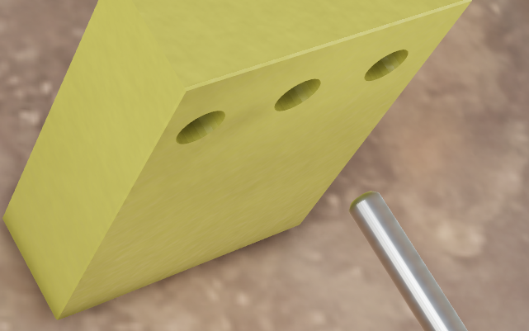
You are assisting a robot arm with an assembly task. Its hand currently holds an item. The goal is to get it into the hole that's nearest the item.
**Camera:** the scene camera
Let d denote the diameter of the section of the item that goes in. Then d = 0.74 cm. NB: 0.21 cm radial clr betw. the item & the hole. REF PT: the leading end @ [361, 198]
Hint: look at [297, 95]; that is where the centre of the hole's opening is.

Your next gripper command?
Shift the item 4.6 mm farther from the camera. Then slide it straight in.
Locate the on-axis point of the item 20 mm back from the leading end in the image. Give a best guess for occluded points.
[413, 280]
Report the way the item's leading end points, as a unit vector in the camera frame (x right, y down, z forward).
[-0.51, -0.81, 0.30]
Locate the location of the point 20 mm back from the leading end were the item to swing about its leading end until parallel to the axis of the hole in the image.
[412, 280]
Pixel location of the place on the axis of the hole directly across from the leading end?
[365, 202]
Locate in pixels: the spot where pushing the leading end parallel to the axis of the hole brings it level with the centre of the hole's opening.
[292, 89]
